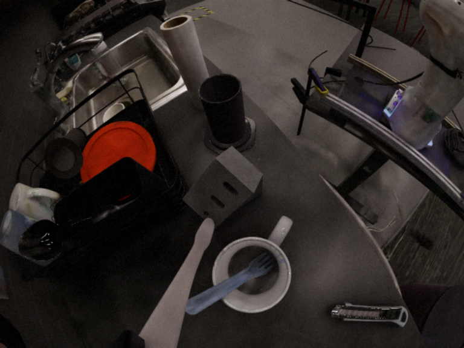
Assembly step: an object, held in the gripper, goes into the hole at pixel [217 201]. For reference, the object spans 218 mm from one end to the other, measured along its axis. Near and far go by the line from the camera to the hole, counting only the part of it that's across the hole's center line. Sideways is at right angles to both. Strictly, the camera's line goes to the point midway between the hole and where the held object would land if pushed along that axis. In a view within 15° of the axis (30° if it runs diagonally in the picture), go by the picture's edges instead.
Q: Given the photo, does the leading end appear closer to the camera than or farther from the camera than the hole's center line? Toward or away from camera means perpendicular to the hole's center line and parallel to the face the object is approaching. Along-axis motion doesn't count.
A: Farther
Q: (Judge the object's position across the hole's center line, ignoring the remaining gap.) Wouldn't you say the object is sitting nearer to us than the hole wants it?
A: No
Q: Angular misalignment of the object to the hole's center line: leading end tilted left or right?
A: Left
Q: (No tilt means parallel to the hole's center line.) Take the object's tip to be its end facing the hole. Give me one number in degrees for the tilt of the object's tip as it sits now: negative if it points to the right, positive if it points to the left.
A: +3°
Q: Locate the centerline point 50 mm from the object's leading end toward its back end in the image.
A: (204, 234)
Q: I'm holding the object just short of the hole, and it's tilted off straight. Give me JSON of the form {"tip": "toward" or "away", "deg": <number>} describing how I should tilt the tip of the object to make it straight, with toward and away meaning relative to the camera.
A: {"tip": "toward", "deg": 24}
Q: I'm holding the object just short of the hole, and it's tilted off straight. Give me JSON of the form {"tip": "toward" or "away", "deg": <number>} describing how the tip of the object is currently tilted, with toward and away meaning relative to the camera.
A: {"tip": "away", "deg": 24}
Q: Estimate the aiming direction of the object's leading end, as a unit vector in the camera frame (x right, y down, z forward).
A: [0.02, -0.06, 1.00]
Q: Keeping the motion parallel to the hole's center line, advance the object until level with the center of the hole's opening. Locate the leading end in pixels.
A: (214, 214)
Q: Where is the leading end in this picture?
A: (211, 219)
